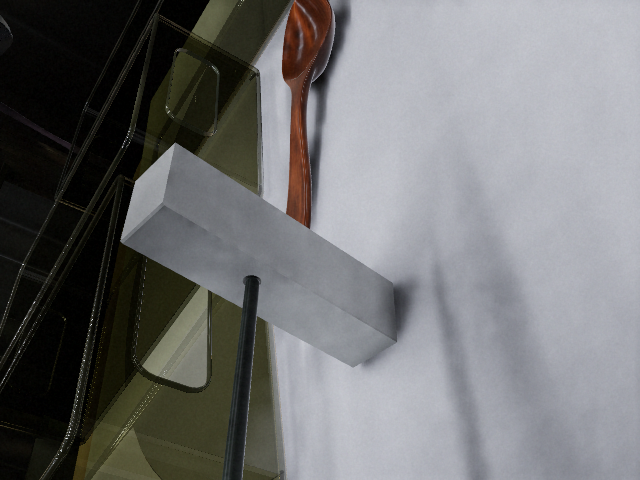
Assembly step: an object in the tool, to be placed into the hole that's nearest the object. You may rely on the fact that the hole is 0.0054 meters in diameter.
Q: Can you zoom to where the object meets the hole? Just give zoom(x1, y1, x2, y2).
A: zoom(200, 220, 330, 350)
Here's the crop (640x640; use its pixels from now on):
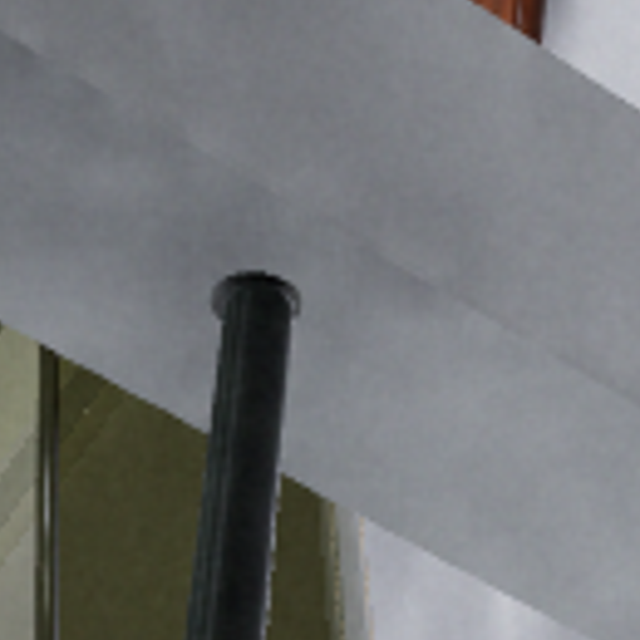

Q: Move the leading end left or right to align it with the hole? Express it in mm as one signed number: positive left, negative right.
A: +0.2

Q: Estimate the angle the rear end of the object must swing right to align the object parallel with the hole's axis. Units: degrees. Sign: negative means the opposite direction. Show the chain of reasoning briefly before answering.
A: Leading end at [260, 294]
10 mm back along its center line: [245, 436]
If it were straight, that would be at [249, 436]
The difference has a component of 3.3 px left
At about 18.56 px/mm, that's 3.3 / 18.56 = 0.2 mm
Its rear end leans asin(0.2 / 10) = 1° that way, so its leading end points right
=> +1

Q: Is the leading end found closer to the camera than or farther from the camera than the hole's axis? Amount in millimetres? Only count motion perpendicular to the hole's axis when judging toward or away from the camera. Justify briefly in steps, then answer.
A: Leading end at [260, 294], hole at [255, 302]
Gap along the axis ≈ 3.6 mm
Pushed straight in, it lands at [264, 245]
Its miss has a component of 56.8 px closer to the camera
Scale that way ≈ 11.3 px/mm
Offset = 56.8 / 11.3 = 5.0 mm
=> Closer, 5.0 mm

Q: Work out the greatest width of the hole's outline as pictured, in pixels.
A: 94 px

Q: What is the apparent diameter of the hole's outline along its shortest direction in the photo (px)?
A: 59 px

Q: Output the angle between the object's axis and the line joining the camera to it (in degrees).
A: 50 degrees

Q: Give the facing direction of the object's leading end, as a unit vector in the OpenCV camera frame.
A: [0.02, -0.73, 0.68]

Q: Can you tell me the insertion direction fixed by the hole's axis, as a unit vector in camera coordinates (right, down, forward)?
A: [0.00, -0.73, 0.68]

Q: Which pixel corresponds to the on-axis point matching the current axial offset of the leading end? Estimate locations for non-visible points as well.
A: [251, 350]
